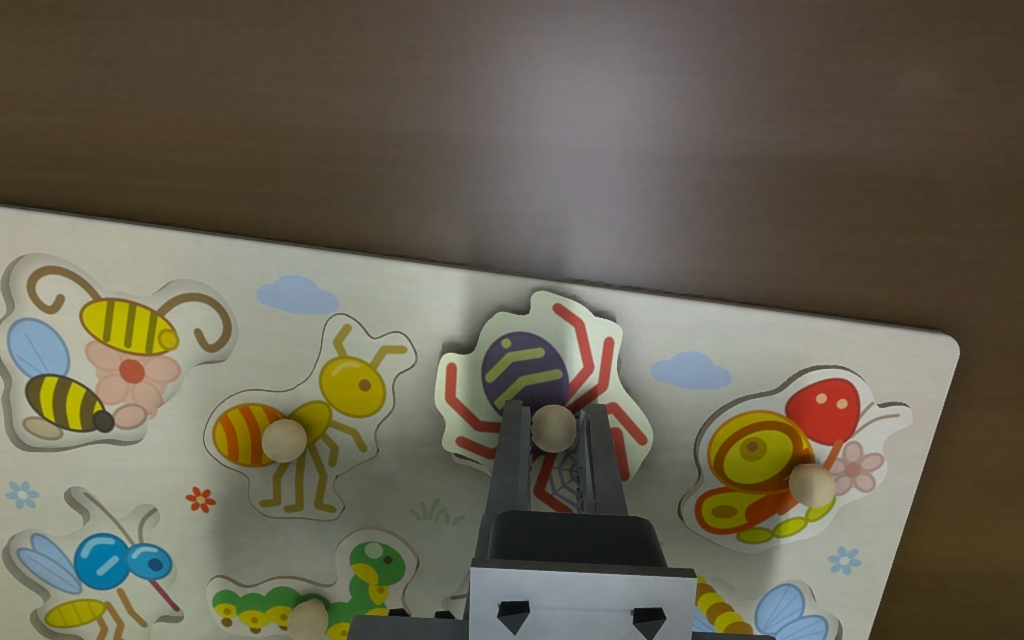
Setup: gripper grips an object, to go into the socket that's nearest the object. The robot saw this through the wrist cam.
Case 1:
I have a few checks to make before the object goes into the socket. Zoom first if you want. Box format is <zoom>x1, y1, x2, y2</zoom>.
<zoom>290, 110, 800, 620</zoom>
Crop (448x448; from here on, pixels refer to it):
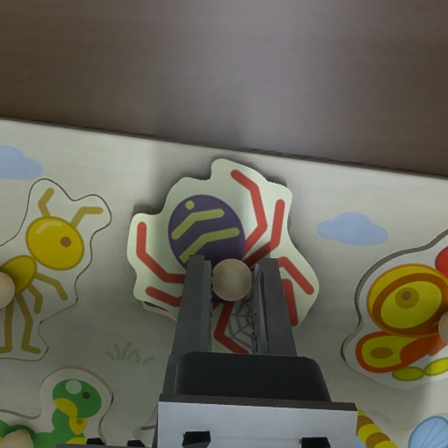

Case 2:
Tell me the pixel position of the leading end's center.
(224, 262)

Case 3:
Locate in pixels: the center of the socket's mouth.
(226, 280)

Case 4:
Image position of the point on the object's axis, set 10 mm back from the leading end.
(226, 266)

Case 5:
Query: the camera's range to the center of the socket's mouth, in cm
20.4 cm

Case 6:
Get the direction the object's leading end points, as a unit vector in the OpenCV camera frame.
[0.01, 0.01, 1.00]

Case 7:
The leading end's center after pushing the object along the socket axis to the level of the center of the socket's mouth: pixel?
(224, 248)

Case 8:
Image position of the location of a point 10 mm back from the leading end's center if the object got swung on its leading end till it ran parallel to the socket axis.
(225, 275)

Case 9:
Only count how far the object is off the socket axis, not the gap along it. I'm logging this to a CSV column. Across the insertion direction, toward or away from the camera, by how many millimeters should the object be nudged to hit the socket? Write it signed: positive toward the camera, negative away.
-11.7

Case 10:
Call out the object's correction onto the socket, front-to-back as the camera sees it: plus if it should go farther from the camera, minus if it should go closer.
+11.7 mm

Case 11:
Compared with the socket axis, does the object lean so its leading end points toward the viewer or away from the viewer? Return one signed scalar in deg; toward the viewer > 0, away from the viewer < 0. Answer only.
-16

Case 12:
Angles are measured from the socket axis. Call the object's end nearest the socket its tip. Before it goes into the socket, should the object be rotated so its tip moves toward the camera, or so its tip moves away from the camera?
It should be rotated so its tip moves toward the camera.

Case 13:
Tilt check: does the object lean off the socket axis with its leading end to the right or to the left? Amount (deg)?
2° left

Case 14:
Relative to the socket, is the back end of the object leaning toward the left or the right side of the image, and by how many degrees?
Toward the right side, 2 degrees
